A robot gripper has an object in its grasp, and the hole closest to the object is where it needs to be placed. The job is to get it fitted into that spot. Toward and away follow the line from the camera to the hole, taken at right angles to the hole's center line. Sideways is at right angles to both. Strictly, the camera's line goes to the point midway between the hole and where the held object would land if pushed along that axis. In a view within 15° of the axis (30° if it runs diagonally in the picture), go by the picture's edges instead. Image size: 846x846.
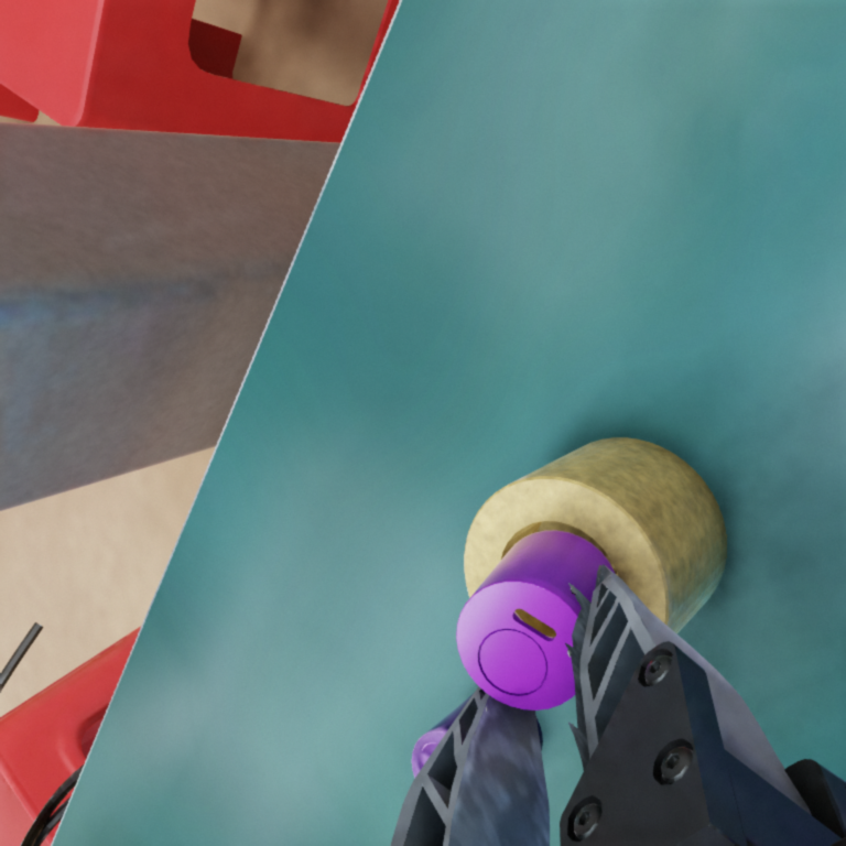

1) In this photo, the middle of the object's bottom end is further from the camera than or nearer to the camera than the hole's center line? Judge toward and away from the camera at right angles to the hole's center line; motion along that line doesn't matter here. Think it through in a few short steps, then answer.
Leading end at (558, 587), hole at (558, 586)
Gap along the axis ≈ 5.5 mm
Pushed straight in, it lands at (569, 579)
Its miss has a component of 12.8 px nearer to the camera
Scale that way ≈ 3.6 px/mm
Offset = 12.8 / 3.6 = 3.6 mm
So: nearer

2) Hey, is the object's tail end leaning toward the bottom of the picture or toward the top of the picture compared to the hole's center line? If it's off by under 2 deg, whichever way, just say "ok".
down

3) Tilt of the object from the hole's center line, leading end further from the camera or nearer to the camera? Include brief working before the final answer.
Leading end at (558, 587)
30 mm back along its center line: (521, 646)
If it were straight, that would be at (490, 639)
The difference has a component of 18.2 px nearer to the camera
At about 3.96 px/mm, that's 18.2 / 3.96 = 4.6 mm
Its tail end leans asin(4.6 / 30) = 9° that way, so its leading end points further from the camera
So: further

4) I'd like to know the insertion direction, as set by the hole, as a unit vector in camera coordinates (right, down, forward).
[0.57, -0.20, 0.80]

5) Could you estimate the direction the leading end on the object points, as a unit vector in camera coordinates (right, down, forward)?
[0.37, -0.22, 0.90]

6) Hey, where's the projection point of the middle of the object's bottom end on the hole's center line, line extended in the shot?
(547, 594)
